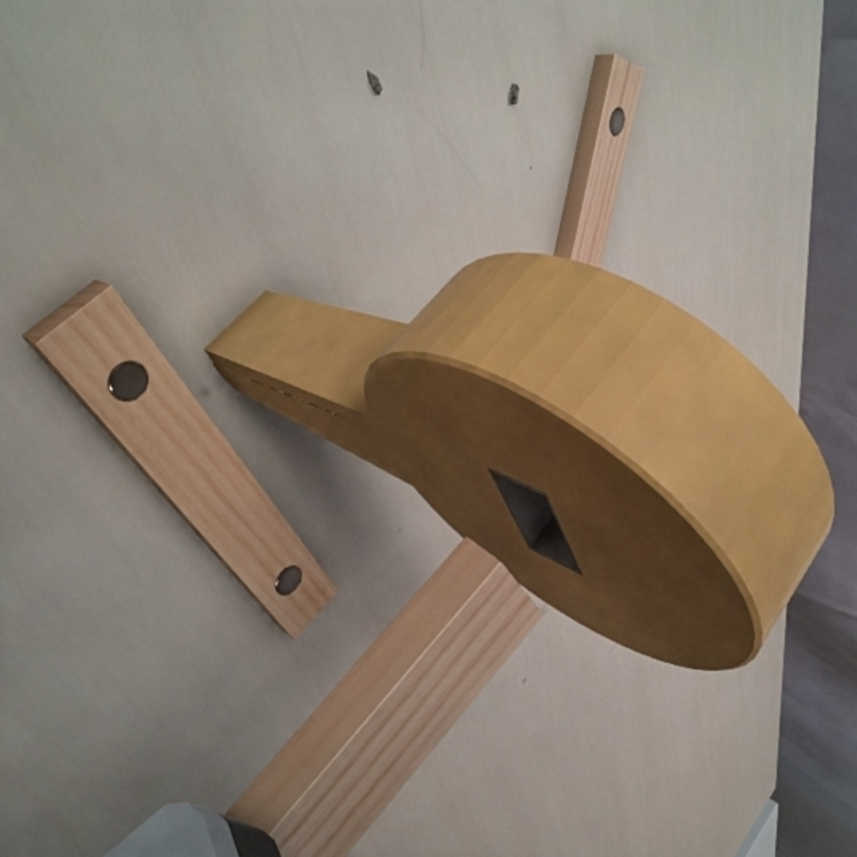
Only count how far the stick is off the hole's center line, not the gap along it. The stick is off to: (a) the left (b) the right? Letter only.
b

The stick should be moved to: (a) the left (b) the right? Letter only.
a

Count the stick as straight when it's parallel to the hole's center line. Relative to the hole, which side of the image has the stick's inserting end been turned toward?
Right

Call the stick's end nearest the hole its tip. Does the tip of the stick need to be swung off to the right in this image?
No.

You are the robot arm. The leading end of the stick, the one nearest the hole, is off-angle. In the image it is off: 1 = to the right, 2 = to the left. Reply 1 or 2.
1

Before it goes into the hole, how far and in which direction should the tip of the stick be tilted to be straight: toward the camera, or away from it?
8° away from the camera

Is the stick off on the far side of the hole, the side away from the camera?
No

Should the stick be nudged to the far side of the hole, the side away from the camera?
Yes
